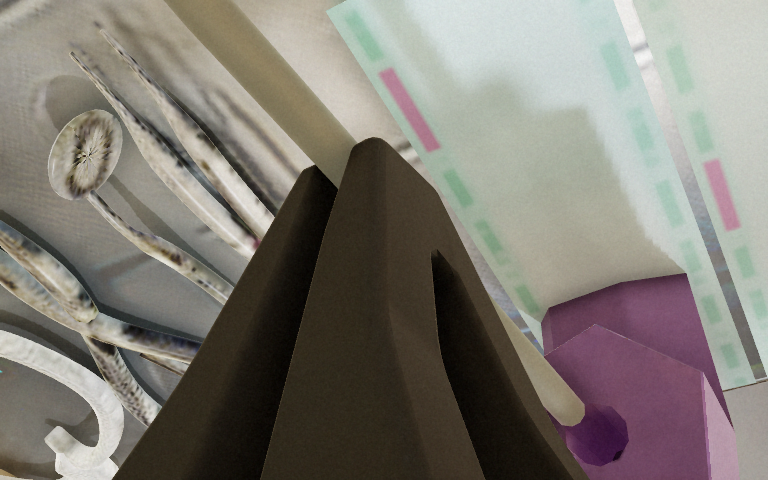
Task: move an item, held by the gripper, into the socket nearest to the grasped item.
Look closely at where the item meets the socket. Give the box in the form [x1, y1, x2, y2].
[490, 310, 660, 480]
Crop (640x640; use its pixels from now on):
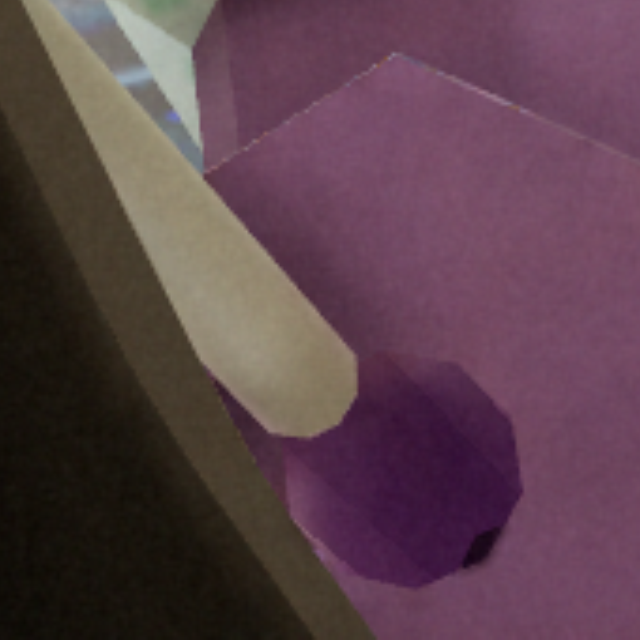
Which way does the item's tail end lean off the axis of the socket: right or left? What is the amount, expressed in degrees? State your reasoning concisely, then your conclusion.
Leading end at (308, 390)
10 mm back along its center line: (214, 286)
If it were straight, that would be at (237, 322)
The difference has a component of 20.1 px left
At about 23.05 px/mm, that's 20.1 / 23.05 = 0.9 mm
Its tail end leans asin(0.9 / 10) = 5° that way, so its leading end points right
So: Left, 5°
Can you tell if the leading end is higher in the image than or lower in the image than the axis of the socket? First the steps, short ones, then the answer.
Leading end at (308, 390), socket at (399, 467)
Gap along the axis ≈ 7.2 mm
Pushed straight in, it lands at (355, 435)
Its miss has a component of 38.3 px up in the image
Scale that way ≈ 21.37 px/mm
Offset = 38.3 / 21.37 = 1.8 mm
So: Higher
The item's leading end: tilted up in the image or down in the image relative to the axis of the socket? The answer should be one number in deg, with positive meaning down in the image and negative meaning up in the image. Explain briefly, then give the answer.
Leading end at (308, 390)
10 mm back along its center line: (214, 286)
If it were straight, that would be at (237, 322)
The difference has a component of 41.5 px up in the image
At about 22.63 px/mm, that's 41.5 / 22.63 = 1.8 mm
Its tail end leans asin(1.8 / 10) = 10° that way, so its leading end points down in the image
So: 10
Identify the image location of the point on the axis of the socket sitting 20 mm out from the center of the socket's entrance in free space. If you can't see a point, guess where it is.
(264, 336)
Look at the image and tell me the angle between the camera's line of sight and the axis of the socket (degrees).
21°
